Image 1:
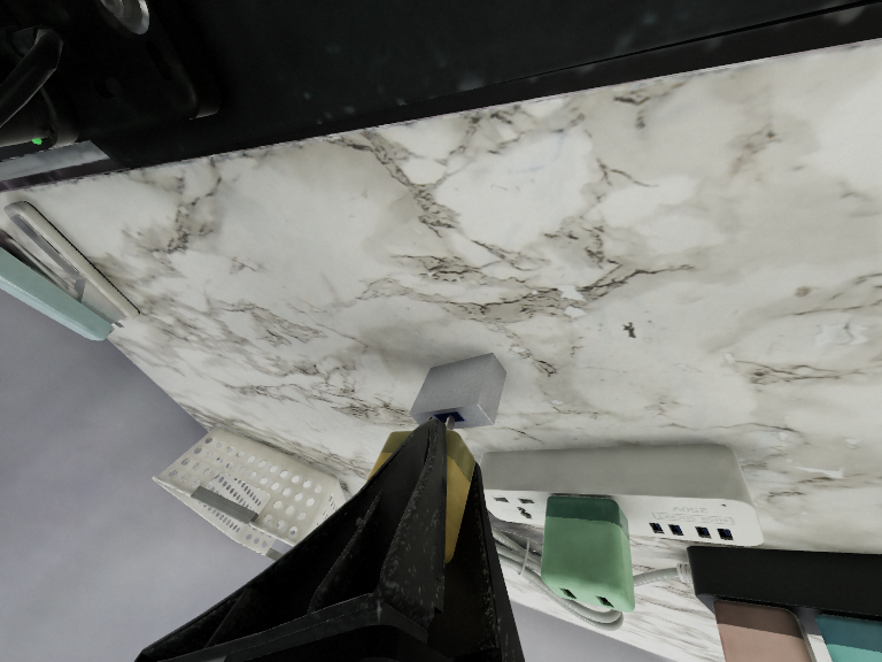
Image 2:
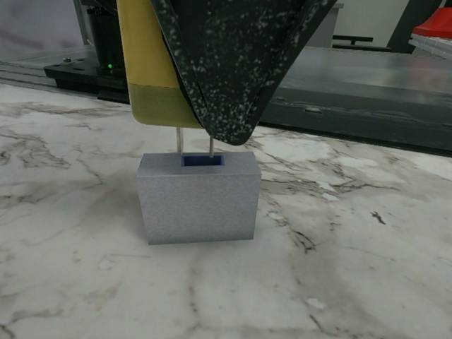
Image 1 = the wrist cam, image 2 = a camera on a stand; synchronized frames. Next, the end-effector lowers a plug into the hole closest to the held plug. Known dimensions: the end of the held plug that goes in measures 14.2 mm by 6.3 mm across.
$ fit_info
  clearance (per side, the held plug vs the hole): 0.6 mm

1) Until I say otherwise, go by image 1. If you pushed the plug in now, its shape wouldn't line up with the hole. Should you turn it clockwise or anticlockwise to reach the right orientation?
Turn it anticlockwise.
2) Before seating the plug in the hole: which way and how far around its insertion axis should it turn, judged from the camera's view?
counterclockwise 8°
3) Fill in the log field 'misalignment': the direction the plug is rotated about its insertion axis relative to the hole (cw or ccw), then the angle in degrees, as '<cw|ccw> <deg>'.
cw 8
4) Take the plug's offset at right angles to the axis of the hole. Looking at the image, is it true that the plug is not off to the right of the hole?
Yes
